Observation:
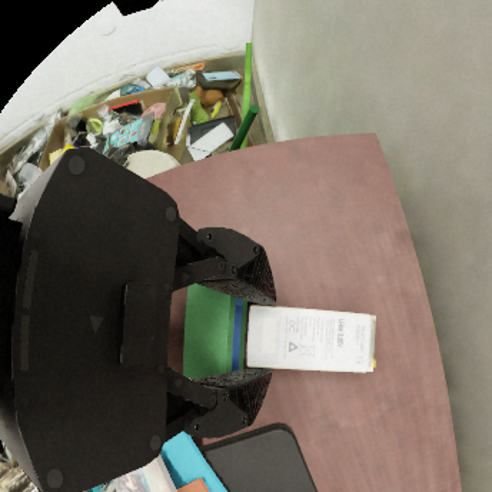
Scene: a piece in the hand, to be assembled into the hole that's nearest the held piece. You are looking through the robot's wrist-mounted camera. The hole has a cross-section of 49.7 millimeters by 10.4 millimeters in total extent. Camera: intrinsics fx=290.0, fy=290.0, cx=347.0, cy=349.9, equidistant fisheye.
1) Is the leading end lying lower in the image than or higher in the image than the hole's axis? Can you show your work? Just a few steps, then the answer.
Leading end at (247, 335), hole at (236, 339)
Gap along the axis ≈ 5.0 mm
Pushed straight in, it lands at (241, 335)
Its miss has a component of 4.3 px up in the image
Scale that way ≈ 1.43 px/mm
Offset = 4.3 / 1.43 = 3.0 mm
Answer: higher
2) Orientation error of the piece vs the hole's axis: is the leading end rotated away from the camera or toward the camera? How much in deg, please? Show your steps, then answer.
If it were straight, the piece would be seen about 65° from end-on
It's seen about 84° from end-on
Its back end leans 84 - 65 = 19° away from the camera, so its leading end points toward the camera
Answer: 19 degrees toward
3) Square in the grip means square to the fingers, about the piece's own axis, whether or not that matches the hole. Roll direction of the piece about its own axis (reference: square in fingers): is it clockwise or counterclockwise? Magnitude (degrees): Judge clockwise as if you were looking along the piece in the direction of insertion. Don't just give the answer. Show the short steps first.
Across its leading end, its midline runs from (245, 366) to (250, 305)
Square in the fingers, that would run from (246, 366) to (250, 305)
So it's rolled about 2° clockwise
Answer: 2 degrees clockwise
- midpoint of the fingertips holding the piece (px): (269, 337)
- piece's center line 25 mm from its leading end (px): (282, 337)
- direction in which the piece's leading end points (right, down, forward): [-0.97, -0.06, -0.25]
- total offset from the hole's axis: 7.9 mm
